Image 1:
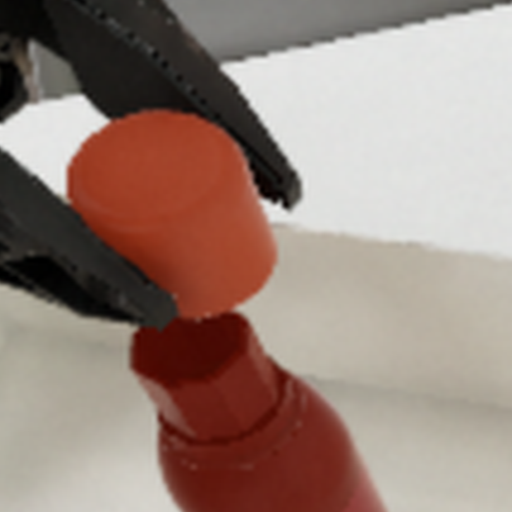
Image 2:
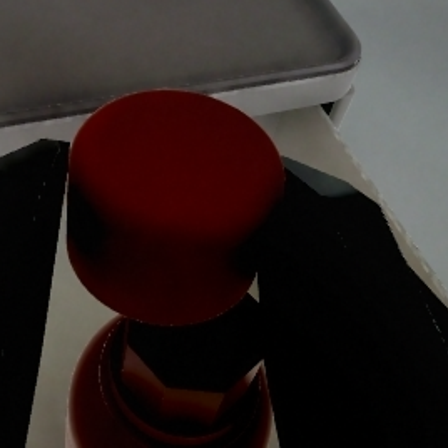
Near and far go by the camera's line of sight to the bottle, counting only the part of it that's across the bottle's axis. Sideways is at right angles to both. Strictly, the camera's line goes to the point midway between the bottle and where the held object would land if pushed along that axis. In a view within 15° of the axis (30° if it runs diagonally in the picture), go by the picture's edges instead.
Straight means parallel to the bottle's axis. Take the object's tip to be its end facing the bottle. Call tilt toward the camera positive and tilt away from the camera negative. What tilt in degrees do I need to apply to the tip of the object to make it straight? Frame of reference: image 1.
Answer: +4°

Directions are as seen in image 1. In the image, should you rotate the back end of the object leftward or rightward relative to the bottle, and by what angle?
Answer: Leftward, 2°

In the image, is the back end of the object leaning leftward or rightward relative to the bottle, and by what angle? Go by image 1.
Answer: Rightward, 2°

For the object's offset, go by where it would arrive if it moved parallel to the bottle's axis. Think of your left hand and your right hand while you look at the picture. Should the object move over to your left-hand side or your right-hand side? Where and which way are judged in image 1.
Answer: It should move over to the left-hand side.

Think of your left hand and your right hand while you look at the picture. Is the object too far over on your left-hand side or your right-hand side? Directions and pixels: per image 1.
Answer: It's too far over on the right-hand side.

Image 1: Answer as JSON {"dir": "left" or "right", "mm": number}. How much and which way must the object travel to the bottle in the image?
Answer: {"dir": "left", "mm": 9.2}
